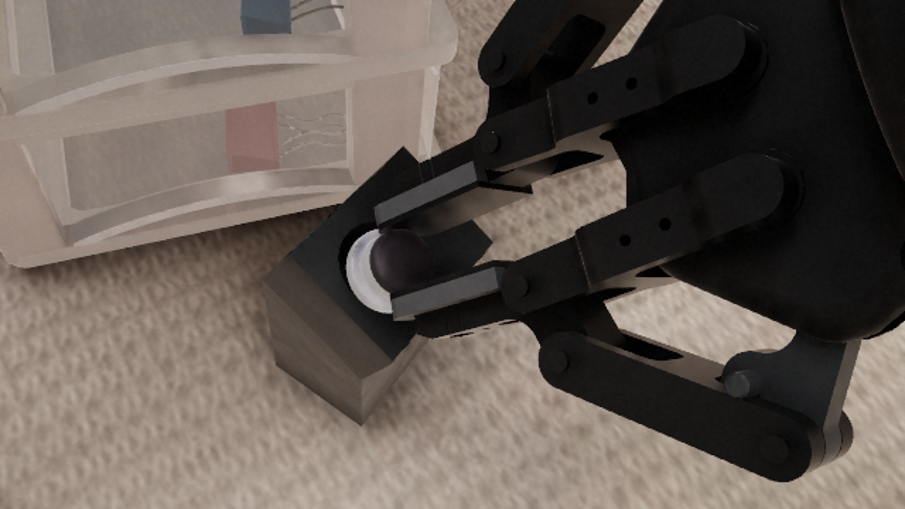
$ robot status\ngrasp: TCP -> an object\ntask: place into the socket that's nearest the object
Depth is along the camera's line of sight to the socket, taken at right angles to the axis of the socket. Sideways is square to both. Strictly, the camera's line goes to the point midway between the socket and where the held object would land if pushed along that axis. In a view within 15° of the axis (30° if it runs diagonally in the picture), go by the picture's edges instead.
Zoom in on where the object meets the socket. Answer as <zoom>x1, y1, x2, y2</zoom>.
<zoom>260, 170, 450, 360</zoom>
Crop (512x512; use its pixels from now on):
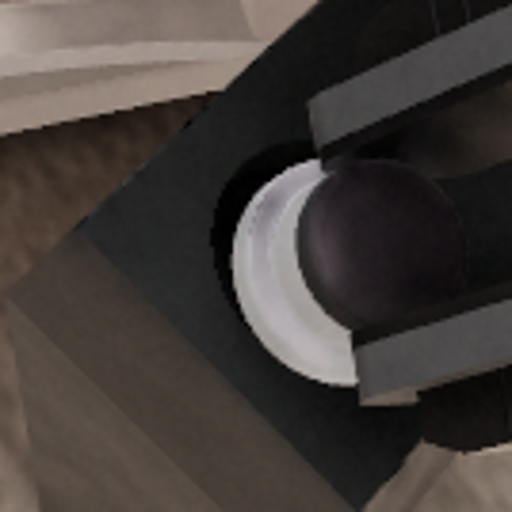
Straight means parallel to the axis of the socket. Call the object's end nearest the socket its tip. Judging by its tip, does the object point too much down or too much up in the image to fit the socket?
up
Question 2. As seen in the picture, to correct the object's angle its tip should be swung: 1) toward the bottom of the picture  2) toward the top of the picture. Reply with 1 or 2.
1
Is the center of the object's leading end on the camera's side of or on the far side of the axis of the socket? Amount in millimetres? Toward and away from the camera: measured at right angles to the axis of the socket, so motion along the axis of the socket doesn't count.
Camera's side, 4 mm
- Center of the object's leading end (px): (331,276)
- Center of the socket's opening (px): (326,255)
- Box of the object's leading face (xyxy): [228, 168, 429, 387]
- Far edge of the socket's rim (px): (408,195)
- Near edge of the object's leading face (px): (251,335)
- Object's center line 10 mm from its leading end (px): (379,251)
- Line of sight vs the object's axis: 32 degrees
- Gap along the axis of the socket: 4 mm
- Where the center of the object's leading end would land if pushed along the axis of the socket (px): (313,289)
